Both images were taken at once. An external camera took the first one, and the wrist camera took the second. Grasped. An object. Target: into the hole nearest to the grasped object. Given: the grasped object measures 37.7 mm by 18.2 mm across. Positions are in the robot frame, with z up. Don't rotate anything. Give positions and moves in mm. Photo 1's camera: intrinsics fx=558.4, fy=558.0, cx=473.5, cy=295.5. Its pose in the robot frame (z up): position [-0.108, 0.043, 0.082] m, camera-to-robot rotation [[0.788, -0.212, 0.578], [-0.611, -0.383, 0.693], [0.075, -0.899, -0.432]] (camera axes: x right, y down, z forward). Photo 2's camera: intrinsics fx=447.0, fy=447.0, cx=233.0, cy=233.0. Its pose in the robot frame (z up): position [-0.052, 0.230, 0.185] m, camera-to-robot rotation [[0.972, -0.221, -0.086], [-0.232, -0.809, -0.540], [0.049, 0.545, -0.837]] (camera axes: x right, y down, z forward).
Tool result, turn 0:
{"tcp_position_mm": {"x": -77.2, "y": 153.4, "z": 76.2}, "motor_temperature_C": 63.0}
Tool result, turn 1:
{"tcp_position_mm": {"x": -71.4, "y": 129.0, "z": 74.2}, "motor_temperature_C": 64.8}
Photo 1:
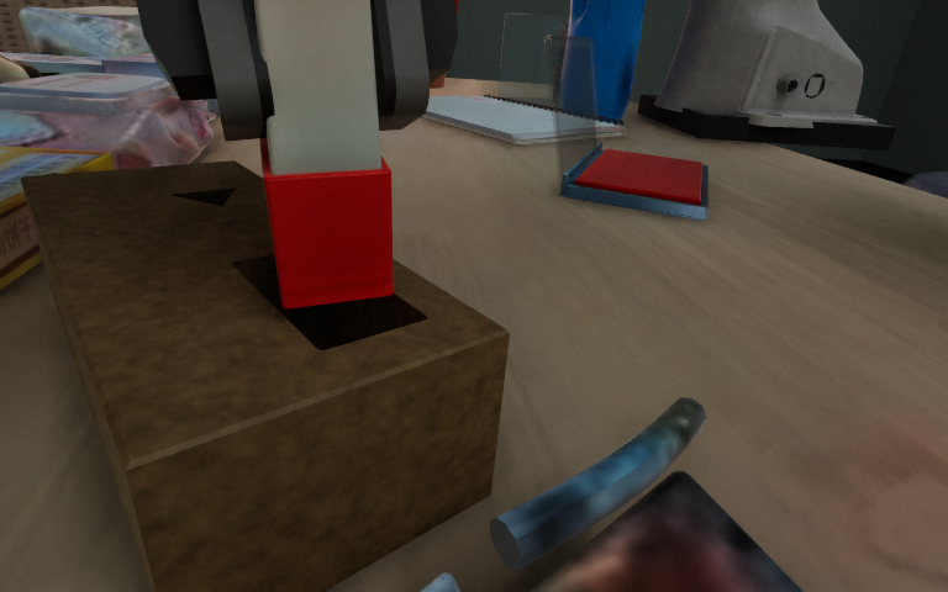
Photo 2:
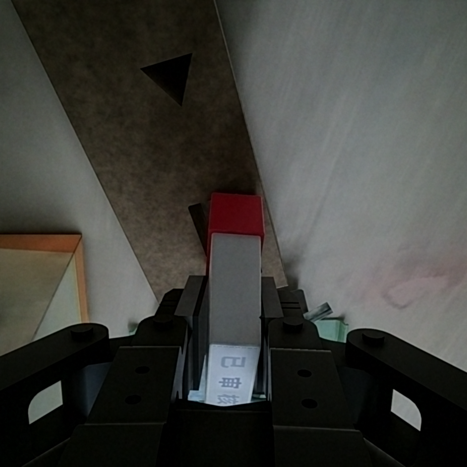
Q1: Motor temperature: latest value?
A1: 64.8 C

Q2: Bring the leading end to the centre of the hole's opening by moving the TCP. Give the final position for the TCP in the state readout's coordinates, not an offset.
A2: {"x": -74.8, "y": 123.5, "z": 69.6}

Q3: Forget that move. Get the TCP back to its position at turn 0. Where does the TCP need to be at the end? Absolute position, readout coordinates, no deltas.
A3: {"x": -77.2, "y": 153.4, "z": 76.2}
